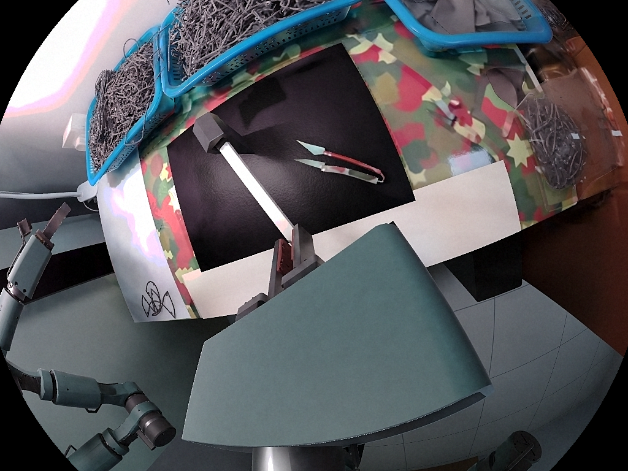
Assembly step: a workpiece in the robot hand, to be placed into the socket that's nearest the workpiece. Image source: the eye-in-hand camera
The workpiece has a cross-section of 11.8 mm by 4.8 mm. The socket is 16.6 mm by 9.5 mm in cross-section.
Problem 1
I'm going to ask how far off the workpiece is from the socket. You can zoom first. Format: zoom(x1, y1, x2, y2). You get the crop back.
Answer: zoom(180, 110, 280, 210)
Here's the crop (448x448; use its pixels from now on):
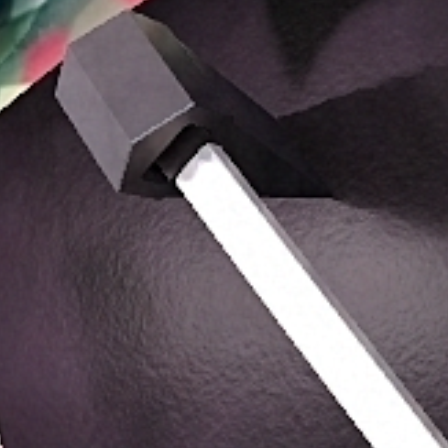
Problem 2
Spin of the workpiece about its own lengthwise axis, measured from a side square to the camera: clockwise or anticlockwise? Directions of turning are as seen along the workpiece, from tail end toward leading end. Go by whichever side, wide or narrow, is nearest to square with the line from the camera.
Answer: anticlockwise
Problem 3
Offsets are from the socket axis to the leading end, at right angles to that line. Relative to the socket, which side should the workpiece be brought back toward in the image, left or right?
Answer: Left
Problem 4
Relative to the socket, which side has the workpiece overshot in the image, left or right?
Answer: Right
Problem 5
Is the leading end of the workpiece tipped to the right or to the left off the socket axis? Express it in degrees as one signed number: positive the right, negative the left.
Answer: -1
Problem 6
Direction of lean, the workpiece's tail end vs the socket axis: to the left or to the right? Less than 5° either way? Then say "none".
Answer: none
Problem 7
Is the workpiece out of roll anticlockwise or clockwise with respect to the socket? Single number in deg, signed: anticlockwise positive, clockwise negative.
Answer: 3
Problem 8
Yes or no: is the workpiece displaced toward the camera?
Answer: No
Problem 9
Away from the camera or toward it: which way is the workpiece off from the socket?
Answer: away
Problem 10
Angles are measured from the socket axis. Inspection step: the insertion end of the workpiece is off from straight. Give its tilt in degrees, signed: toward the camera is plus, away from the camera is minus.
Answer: 3°
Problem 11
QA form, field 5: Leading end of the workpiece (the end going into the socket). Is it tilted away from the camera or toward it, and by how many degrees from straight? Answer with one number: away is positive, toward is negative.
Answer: -3°
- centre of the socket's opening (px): (176, 154)
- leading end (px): (195, 161)
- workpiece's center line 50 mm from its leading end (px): (326, 335)
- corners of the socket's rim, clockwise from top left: (187, 122), (214, 130), (165, 185), (138, 179)
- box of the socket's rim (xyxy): [138, 122, 214, 185]
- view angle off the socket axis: 57°
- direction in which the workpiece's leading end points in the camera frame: [-0.62, -0.79, -0.04]
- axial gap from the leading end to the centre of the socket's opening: 3.2 mm
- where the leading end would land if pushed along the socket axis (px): (188, 151)
